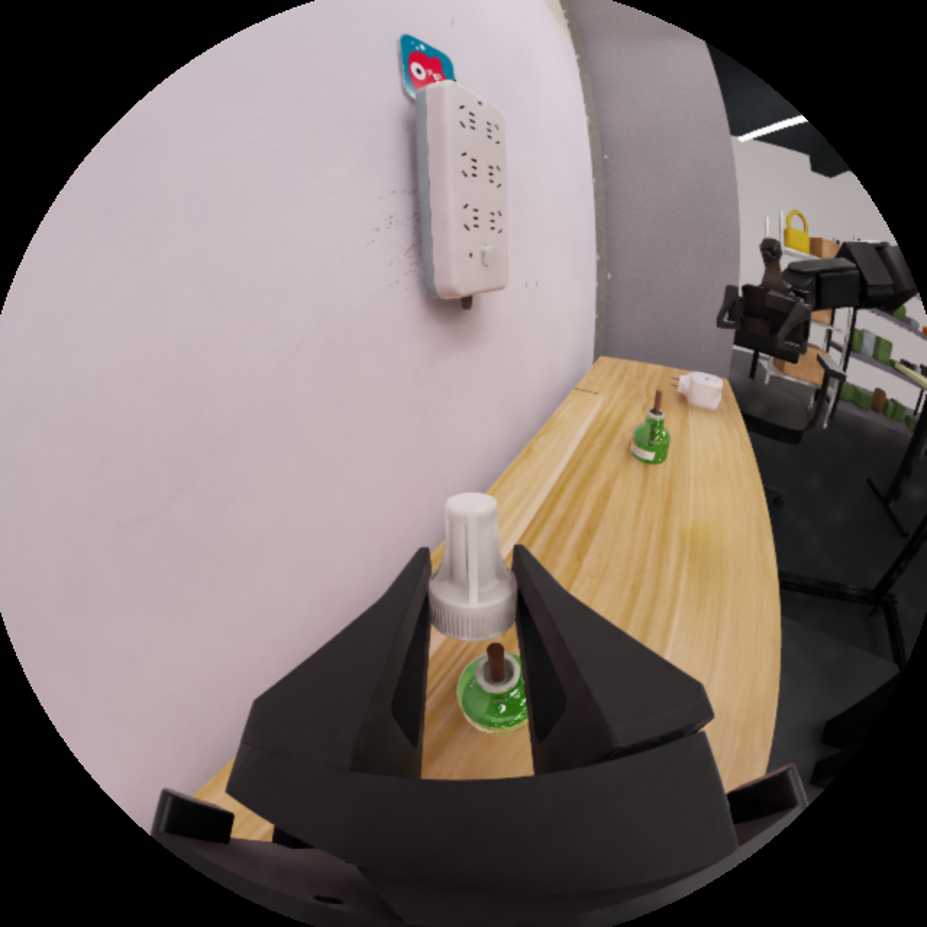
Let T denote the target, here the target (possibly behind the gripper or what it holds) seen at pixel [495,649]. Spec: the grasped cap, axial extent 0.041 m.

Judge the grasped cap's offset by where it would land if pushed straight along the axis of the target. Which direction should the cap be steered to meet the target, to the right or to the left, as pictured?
It should be steered to the right.

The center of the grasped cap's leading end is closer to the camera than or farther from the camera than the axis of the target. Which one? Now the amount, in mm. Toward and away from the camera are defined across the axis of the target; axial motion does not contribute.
0.8 mm farther

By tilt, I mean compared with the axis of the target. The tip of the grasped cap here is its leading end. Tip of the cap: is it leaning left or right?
Left.

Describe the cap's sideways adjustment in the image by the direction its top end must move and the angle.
Left, 6°

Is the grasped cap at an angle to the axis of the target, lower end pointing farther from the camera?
No

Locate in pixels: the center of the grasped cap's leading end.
(473, 612)

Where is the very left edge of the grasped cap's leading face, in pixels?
(429, 614)

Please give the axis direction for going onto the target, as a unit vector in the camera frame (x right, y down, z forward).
[0.11, 0.83, 0.55]

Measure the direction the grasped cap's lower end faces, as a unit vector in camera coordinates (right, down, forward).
[0.03, 0.97, 0.22]

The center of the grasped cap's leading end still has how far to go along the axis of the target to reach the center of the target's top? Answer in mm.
31.2 mm

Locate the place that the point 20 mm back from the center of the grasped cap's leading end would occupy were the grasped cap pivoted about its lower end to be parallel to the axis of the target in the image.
(466, 578)

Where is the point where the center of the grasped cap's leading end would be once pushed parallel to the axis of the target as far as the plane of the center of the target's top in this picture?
(480, 650)
